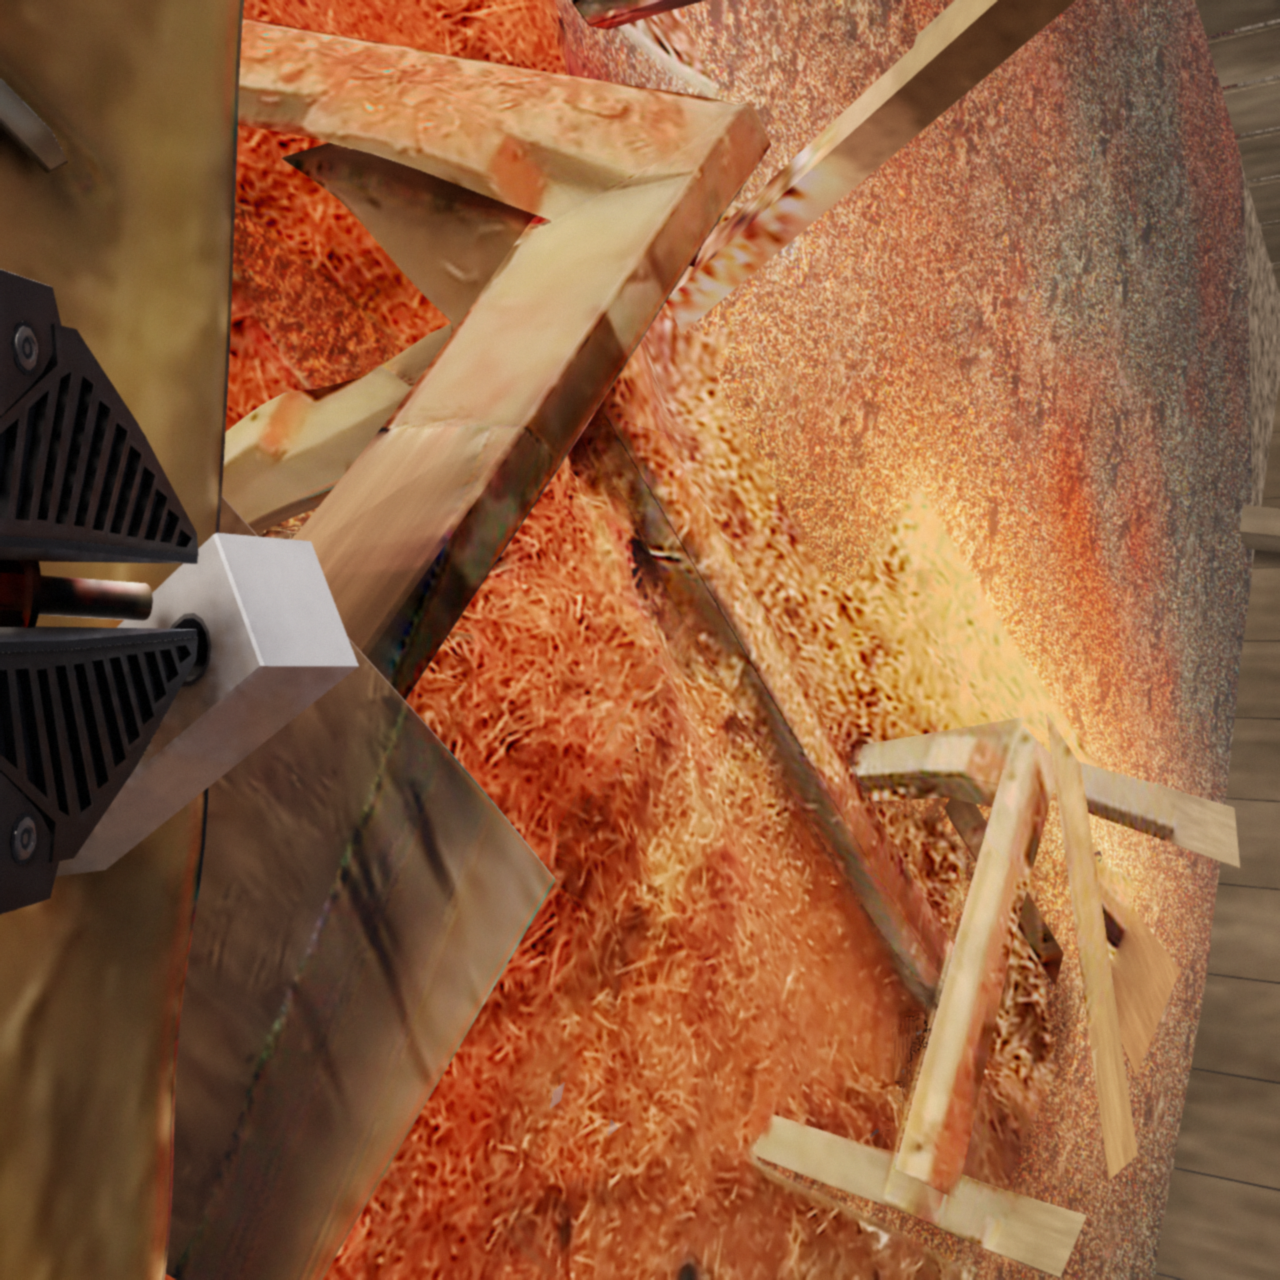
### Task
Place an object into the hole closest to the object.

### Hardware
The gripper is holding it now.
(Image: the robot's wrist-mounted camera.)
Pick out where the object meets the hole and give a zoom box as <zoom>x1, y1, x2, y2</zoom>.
<zoom>0, 480, 280, 760</zoom>
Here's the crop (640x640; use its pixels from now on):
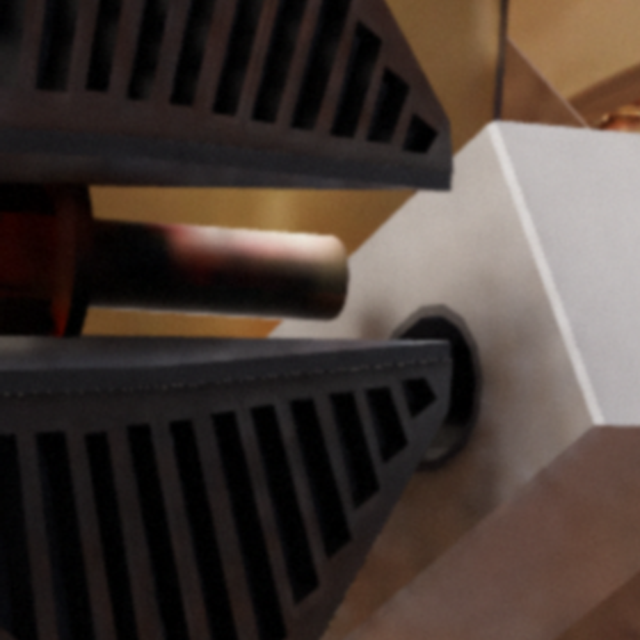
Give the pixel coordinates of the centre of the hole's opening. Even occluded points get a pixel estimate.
(428, 388)
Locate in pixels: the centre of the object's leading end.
(337, 279)
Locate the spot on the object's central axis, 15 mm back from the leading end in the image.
(99, 269)
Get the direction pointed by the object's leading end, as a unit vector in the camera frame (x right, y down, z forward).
[0.78, 0.03, 0.62]
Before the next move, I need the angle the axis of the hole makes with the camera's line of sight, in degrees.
54°
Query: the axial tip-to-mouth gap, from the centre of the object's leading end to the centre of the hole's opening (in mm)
3.9 mm
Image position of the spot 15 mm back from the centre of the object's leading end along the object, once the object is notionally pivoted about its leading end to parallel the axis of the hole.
(127, 270)
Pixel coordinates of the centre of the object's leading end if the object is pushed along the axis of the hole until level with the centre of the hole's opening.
(389, 281)
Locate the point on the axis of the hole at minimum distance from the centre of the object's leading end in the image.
(377, 387)
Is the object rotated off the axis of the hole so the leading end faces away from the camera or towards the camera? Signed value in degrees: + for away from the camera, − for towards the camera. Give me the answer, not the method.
-15
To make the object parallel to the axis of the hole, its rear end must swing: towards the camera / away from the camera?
towards
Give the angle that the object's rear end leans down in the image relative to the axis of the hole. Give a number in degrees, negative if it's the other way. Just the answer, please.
0
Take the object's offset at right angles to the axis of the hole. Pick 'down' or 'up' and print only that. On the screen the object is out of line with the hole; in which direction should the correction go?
down
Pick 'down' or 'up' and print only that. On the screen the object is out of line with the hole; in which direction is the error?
up
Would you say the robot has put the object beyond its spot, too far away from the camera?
Yes
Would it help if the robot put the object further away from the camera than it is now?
No
